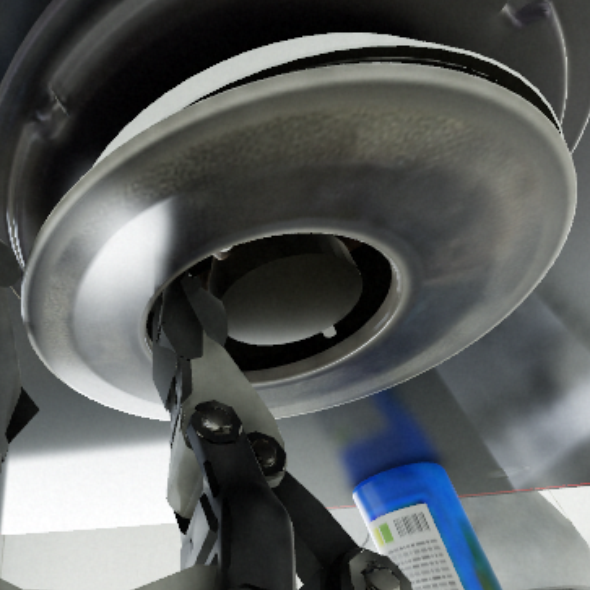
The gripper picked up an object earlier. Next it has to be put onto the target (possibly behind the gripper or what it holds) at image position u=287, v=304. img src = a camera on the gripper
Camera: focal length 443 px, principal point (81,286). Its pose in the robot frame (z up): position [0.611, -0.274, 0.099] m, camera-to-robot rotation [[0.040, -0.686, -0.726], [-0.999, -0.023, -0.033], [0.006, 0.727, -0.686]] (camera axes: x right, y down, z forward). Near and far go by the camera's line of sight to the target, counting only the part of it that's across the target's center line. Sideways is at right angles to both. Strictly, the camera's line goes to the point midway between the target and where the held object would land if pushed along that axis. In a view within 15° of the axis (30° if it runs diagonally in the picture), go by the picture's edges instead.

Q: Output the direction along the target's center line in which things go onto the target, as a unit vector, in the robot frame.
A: [0.00, 0.00, -1.00]
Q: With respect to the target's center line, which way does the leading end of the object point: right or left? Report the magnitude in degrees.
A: right, 1.2°
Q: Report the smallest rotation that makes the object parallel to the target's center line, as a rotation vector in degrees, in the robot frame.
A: [1, 1, 0]
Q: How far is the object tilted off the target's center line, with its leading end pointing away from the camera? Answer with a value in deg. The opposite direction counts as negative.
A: -0.9
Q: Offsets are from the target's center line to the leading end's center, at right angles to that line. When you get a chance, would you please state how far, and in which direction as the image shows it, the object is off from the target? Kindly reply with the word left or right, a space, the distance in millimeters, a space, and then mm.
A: left 7.2 mm
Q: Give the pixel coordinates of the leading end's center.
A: (260,311)
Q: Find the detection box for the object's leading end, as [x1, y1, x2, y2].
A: [20, 63, 570, 417]
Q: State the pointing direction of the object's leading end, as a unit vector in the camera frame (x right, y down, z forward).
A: [0.00, -0.74, 0.67]
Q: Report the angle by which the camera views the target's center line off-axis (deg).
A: 53.7°
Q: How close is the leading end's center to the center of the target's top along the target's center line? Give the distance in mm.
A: 2.4 mm
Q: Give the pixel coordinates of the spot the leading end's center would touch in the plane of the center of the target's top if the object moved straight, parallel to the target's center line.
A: (258,304)
